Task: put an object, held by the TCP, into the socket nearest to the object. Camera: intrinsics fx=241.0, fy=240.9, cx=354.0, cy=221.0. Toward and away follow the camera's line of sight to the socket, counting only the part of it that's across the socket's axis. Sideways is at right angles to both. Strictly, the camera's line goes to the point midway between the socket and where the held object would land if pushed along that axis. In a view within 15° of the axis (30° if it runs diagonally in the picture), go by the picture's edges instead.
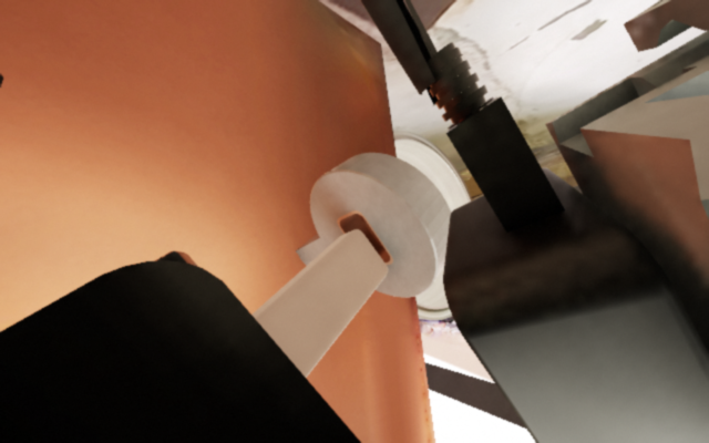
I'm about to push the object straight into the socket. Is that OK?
No. Turn the object 2° clockwise, as seen from its rear end. Move the object 4.7 mm left and 1.9 mm closer to the camera. Then slide it straight in.
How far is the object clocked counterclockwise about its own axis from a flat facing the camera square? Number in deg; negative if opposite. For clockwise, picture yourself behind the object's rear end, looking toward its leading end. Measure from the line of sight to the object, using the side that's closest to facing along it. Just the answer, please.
-18
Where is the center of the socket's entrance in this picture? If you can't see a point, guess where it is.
[363, 240]
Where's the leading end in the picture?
[366, 251]
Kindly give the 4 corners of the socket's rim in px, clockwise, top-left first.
[336, 222], [359, 211], [393, 261], [367, 265]
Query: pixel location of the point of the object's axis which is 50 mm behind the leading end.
[293, 328]
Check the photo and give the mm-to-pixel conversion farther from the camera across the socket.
1.1
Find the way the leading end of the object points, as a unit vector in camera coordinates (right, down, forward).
[0.60, -0.53, 0.60]
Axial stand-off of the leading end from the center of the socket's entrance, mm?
2.1 mm
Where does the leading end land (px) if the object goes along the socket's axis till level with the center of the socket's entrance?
[368, 248]
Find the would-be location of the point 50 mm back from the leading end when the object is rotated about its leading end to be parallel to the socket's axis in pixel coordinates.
[292, 328]
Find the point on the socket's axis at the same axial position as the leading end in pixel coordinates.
[361, 243]
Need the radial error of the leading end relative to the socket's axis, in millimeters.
5.0 mm
